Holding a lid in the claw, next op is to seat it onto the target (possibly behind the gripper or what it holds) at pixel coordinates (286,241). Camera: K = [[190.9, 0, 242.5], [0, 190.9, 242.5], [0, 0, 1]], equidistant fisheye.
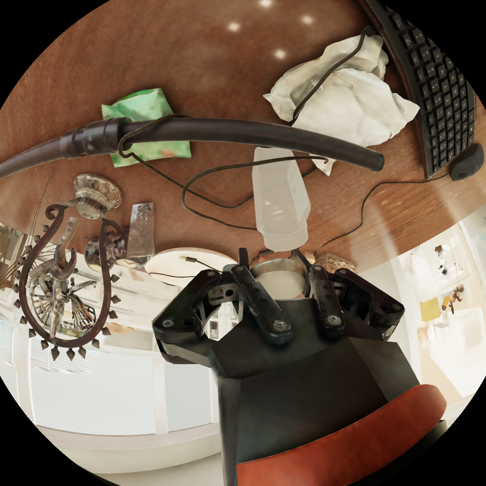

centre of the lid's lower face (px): [275, 277]
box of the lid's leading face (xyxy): [245, 257, 304, 292]
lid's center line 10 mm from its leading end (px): [277, 288]
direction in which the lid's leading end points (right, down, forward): [-0.01, -0.70, 0.71]
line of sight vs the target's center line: 61 degrees
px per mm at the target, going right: 1.2
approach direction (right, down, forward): [-0.05, -0.87, 0.50]
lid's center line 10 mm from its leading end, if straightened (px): [276, 289]
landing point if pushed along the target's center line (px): [271, 244]
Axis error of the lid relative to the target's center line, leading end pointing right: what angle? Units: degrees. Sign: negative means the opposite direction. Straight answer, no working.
-2
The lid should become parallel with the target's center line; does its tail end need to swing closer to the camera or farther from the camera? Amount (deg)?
15 degrees farther
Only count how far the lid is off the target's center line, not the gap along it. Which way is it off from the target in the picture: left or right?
Left
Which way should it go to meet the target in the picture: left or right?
Right
